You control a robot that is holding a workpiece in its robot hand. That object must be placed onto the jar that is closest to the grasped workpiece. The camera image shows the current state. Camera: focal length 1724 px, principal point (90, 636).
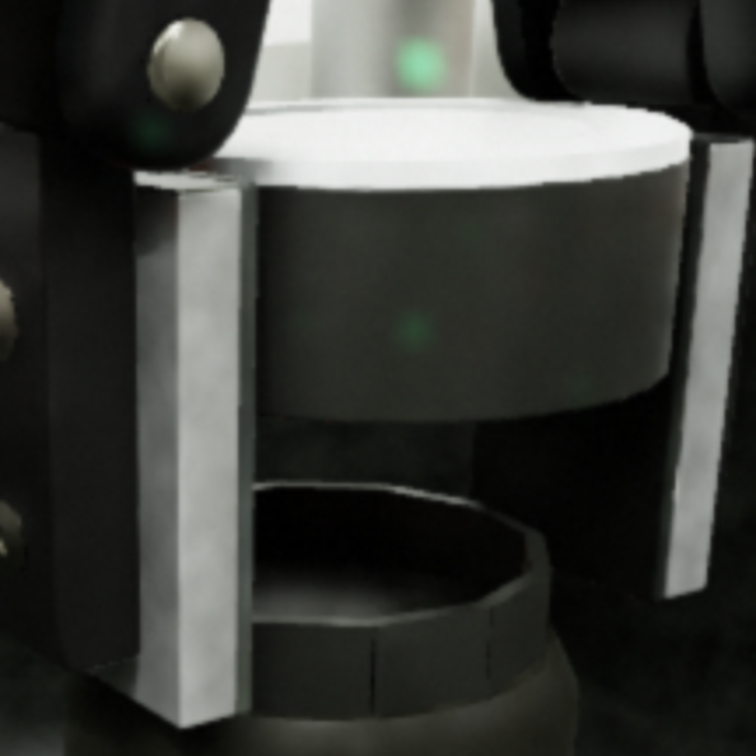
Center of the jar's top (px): (319, 544)
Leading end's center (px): (381, 355)
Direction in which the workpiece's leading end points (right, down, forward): [0.02, 0.93, 0.37]
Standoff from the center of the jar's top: 0.0148 m
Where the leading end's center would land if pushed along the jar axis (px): (374, 541)
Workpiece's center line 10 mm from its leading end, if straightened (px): (386, 220)
